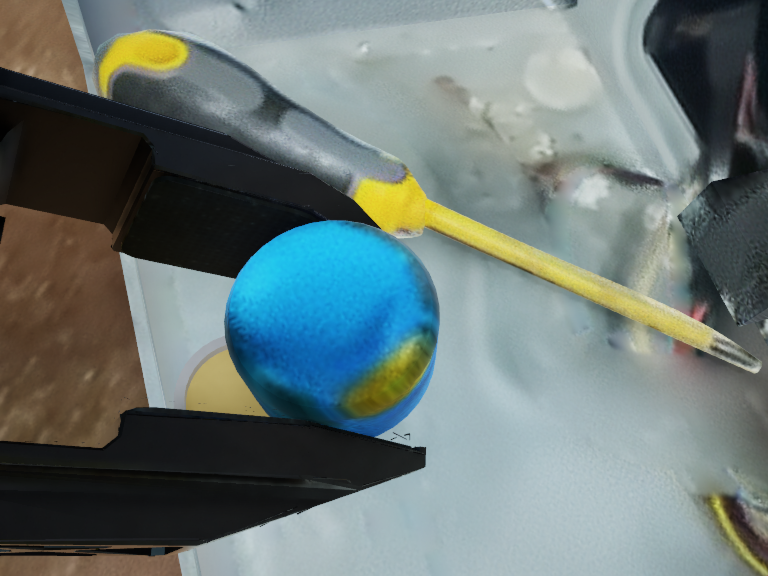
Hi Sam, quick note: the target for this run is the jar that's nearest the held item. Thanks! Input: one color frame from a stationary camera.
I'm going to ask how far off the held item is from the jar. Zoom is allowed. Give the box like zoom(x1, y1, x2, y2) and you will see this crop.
zoom(70, 116, 530, 576)
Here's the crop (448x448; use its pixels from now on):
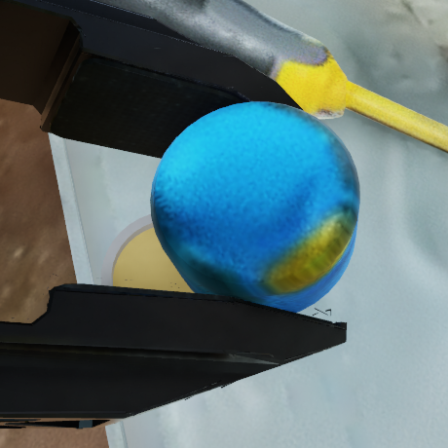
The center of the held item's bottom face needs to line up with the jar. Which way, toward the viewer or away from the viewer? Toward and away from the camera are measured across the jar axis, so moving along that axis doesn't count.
toward
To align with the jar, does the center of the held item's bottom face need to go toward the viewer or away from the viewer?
toward
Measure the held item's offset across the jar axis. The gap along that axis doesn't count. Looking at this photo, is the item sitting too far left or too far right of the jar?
It's sitting too far right.
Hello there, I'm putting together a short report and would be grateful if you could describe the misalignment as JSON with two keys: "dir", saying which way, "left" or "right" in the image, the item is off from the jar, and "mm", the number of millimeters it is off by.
{"dir": "right", "mm": 16.9}
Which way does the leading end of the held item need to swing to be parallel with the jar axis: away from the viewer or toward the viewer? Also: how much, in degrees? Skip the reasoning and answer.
toward, 1.1°
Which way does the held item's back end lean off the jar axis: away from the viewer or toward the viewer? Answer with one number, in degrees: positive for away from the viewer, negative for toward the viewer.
-1.1
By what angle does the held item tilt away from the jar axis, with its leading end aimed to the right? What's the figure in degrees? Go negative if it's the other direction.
9.8
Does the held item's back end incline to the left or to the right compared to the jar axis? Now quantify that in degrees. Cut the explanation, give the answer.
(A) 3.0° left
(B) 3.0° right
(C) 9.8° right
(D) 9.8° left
D
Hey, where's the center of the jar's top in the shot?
[170, 272]
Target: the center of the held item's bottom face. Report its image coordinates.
[263, 228]
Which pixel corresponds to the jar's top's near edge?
[162, 341]
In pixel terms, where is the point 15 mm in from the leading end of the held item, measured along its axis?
[256, 196]
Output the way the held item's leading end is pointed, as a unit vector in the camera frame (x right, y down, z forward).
[0.03, 0.42, 0.91]
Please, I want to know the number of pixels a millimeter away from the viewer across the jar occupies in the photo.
4.8
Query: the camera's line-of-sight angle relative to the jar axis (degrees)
17.0°
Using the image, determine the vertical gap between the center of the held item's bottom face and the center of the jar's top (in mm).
20.3 mm
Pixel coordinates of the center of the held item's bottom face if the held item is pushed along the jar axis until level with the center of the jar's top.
[254, 262]
